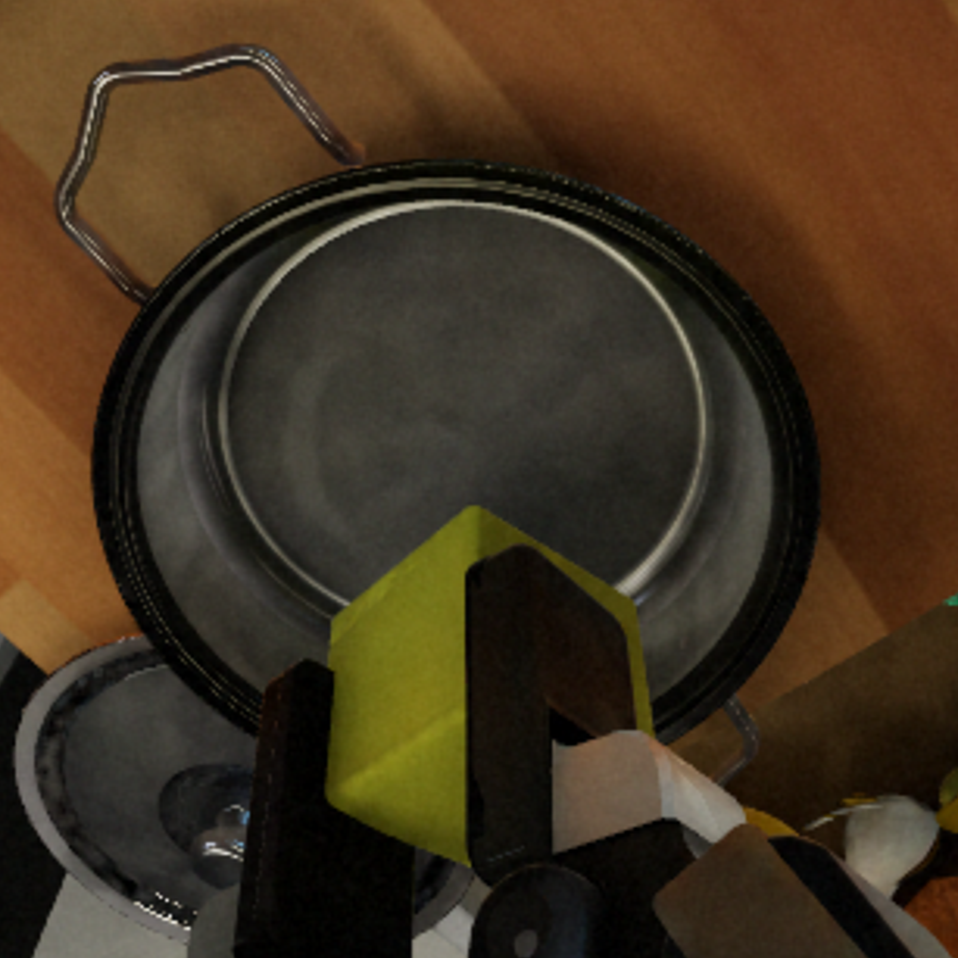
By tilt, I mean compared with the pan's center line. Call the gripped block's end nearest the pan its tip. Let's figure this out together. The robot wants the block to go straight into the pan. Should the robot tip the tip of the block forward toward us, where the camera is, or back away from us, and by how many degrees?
Back away from us, 15 degrees.
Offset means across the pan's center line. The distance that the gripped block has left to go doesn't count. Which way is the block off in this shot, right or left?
It's off to the right.
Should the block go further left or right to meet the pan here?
left
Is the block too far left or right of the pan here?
right
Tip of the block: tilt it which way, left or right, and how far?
5° to the right
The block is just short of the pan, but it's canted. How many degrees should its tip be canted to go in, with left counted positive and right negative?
-5°
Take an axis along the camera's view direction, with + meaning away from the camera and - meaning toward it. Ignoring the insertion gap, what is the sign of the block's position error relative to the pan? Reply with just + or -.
+
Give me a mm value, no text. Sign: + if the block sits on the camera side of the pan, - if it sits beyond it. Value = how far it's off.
-6.1
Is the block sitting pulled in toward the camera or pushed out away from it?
Pushed out away from the camera, 6.1 mm.
